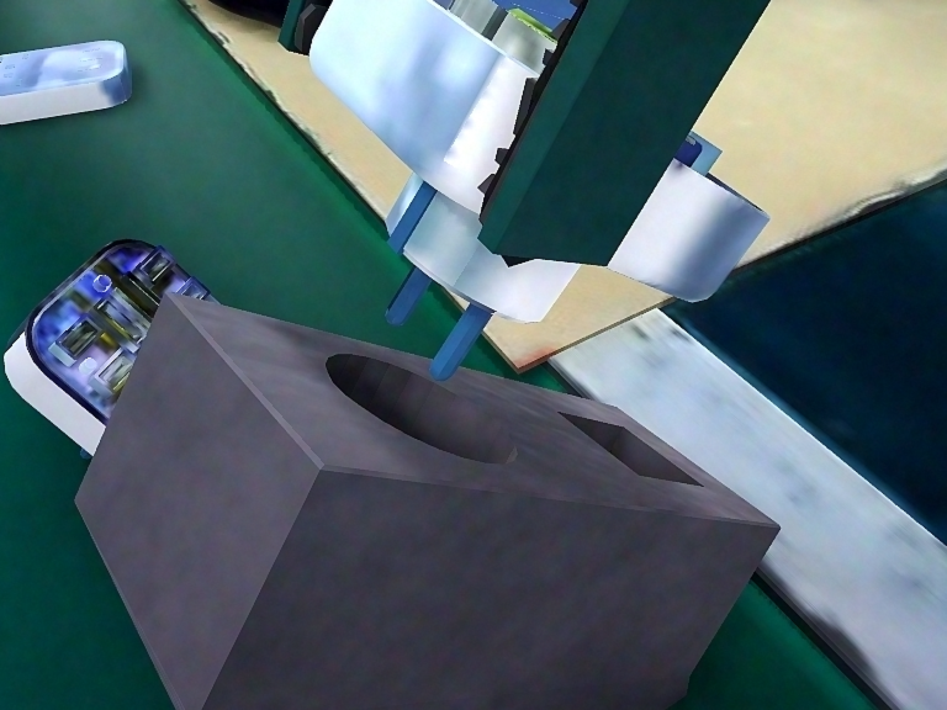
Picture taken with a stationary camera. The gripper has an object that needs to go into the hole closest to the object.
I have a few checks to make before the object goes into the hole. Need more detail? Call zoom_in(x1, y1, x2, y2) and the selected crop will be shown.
zoom_in(110, 210, 560, 660)
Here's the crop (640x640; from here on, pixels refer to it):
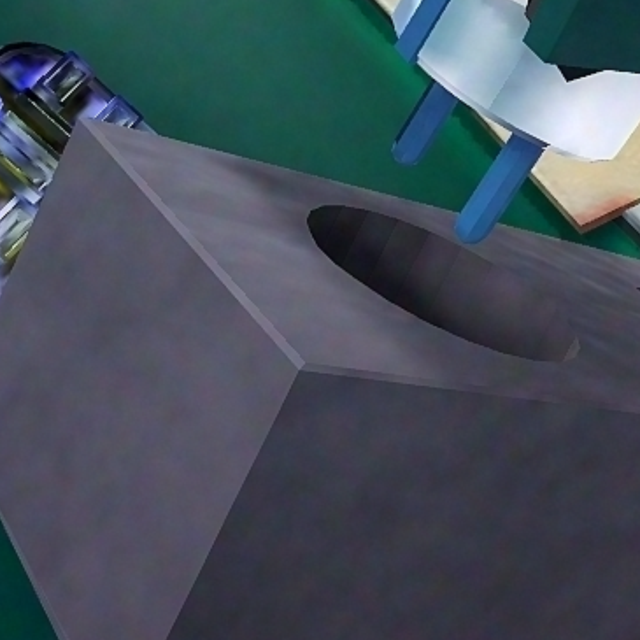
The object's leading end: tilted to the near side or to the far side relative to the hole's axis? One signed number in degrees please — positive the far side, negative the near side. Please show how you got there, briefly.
If it were straight, the object would be seen about 77° from end-on
It's seen about 70° from end-on
Its tail end leans 77 - 70 = 7° to the near side, so its leading end points to the far side
Final answer: 7
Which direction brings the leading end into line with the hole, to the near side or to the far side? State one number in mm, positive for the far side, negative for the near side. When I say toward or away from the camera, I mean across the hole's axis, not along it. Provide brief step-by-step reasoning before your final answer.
Leading end at [431, 199], hole at [445, 279]
Gap along the axis ≈ 5.9 mm
Pushed straight in, it lands at [412, 235]
Its miss has a component of 24.4 px to the far side
Scale that way ≈ 1.93 px/mm
Offset = 24.4 / 1.93 = 12.6 mm
Final answer: -12.6
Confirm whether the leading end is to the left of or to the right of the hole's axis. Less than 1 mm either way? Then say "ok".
left
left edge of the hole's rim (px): [308, 210]
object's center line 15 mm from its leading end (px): [486, 112]
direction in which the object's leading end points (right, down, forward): [-0.53, 0.79, 0.31]
